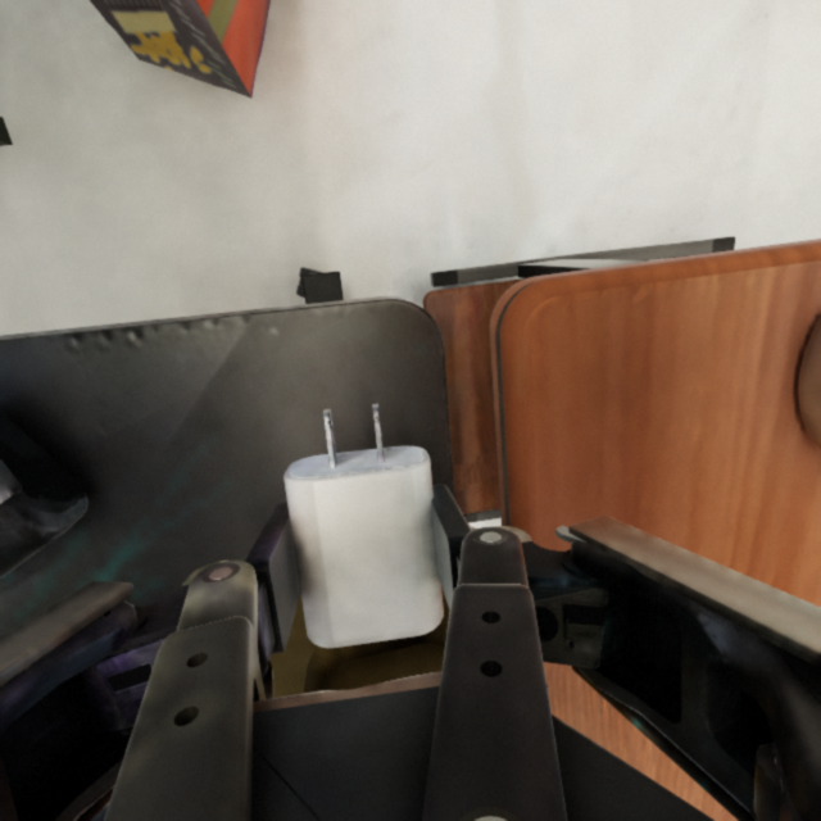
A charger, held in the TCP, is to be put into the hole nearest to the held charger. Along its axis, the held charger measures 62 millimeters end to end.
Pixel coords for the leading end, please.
[376, 616]

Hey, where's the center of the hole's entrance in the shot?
[378, 662]

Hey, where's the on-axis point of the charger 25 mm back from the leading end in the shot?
[366, 536]

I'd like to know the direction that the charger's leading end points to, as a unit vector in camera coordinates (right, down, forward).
[0.09, 0.98, 0.18]

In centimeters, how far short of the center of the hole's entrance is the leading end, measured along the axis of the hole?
1.13 cm

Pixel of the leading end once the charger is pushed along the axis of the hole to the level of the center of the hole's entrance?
[384, 645]

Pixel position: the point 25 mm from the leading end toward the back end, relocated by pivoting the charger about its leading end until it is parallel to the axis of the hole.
[355, 545]

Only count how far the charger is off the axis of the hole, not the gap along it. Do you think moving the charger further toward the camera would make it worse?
No

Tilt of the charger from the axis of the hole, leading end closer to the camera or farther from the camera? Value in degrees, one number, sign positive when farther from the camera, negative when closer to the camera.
-8

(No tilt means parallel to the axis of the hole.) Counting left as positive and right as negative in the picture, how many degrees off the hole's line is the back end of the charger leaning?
-8°
